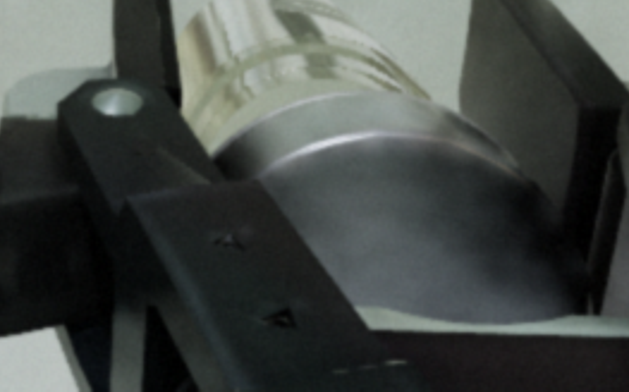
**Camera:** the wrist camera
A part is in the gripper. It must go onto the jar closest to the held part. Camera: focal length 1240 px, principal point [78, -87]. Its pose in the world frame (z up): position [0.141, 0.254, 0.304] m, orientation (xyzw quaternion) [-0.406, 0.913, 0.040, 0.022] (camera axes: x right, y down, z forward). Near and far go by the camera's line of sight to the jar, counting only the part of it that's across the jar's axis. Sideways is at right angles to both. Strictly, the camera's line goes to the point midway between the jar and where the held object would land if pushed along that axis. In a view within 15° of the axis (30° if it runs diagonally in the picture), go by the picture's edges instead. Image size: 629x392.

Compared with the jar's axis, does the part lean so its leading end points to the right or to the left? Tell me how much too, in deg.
left, 2°
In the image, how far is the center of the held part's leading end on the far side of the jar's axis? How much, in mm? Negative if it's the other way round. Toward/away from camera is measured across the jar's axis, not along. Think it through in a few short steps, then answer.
Leading end at [353, 275], jar at [322, 203]
Gap along the axis ≈ 30.5 mm
Pushed straight on, it lands at [321, 199]
Its miss has a component of 4.1 px nearer to the camera
Scale that way ≈ 7.13 px/mm
Offset = 4.1 / 7.13 = 0.6 mm
So: -0.6
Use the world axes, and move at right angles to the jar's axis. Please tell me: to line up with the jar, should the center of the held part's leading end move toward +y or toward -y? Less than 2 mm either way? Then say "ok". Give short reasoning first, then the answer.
Move to the right ≈ -0.1 mm, along [-0.32, -0.95, 0.00]
Move further from the camera ≈ 0.6 mm, along [-0.95, 0.32, 0.00]
y: -0.1 × -0.95 + 0.6 × 0.32 = 0.3 mm
So: ok
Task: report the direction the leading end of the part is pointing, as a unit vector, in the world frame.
[0.13, -0.01, -0.99]
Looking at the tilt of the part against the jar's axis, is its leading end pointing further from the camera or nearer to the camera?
nearer
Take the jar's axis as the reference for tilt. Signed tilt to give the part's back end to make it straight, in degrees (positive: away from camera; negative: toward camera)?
-7°
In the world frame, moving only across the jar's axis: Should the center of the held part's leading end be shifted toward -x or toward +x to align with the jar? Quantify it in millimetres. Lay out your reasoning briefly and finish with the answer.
Move to the right ≈ -0.1 mm, along [-0.32, -0.95, 0.00]
Move further from the camera ≈ 0.6 mm, along [-0.95, 0.32, 0.00]
x: -0.1 × -0.32 + 0.6 × -0.95 = -0.5 mm
So: -x, 0.5 mm
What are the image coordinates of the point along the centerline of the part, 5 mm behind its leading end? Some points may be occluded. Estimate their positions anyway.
[364, 295]
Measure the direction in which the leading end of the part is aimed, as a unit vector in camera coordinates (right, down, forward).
[-0.01, -0.16, 0.99]
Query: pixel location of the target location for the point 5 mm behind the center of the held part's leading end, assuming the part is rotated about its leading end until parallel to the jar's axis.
[360, 291]
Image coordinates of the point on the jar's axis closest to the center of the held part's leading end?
[355, 280]
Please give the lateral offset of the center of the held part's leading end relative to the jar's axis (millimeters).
0.6 mm
